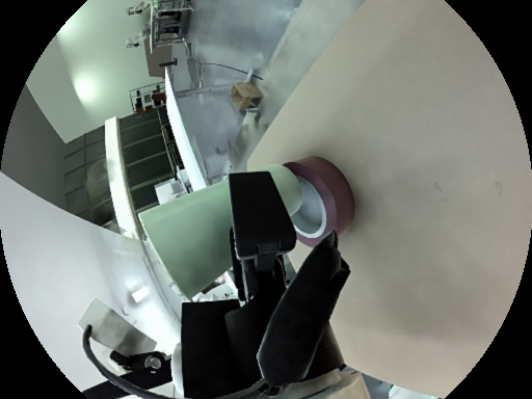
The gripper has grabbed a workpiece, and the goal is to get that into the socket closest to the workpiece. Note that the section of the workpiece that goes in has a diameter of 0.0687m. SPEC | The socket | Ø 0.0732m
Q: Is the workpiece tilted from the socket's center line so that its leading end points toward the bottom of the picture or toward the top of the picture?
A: Up

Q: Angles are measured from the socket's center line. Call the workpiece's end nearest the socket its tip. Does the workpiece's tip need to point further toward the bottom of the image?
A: Yes

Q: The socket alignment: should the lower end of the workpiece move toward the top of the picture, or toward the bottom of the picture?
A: Down

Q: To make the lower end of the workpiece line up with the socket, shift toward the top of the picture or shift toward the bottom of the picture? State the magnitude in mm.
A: 31.0 mm down

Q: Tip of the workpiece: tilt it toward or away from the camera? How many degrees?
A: Toward, 8.3°

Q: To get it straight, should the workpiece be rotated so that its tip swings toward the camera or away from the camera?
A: Toward the camera

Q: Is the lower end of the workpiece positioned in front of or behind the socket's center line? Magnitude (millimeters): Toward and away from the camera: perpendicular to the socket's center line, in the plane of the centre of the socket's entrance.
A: Hard to tell from this view: somewhere between 0.0 mm and 10.0 mm behind. I'd look again from closer, or from another side.
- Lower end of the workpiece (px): [282, 189]
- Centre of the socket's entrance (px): [300, 207]
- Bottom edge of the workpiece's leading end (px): [294, 211]
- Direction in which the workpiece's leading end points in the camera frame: [0.71, -0.41, 0.58]
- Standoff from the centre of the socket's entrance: 9.4 mm
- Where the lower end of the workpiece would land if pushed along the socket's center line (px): [287, 186]
